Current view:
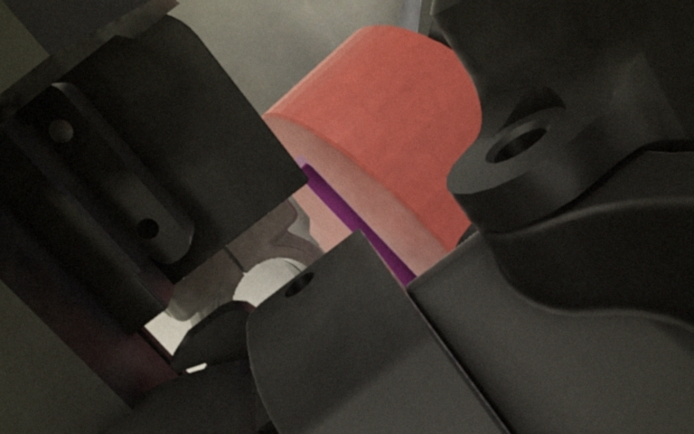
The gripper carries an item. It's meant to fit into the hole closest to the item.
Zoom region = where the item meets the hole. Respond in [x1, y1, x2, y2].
[180, 64, 550, 434]
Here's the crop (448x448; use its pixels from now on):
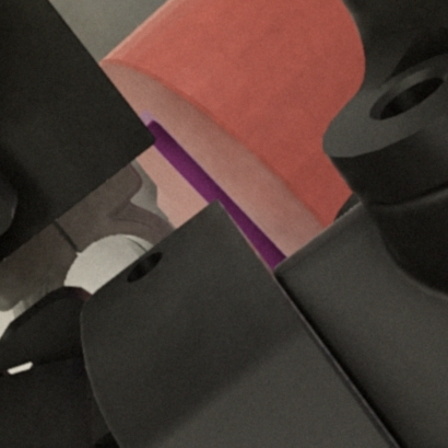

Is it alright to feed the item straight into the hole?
No. Swing the item's tail end 10° farther from the camera, pivoting on its leading end. Twist it 14° counterclockwise, as seen from its tail end. Shift the item 5.7 mm right and 4.7 mm farther from the camera. Then guide it straight in.
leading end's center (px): (174, 229)
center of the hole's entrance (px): (229, 211)
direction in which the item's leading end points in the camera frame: [0.66, -0.64, 0.39]
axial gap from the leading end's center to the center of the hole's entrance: 12.2 mm
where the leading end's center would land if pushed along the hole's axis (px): (214, 189)
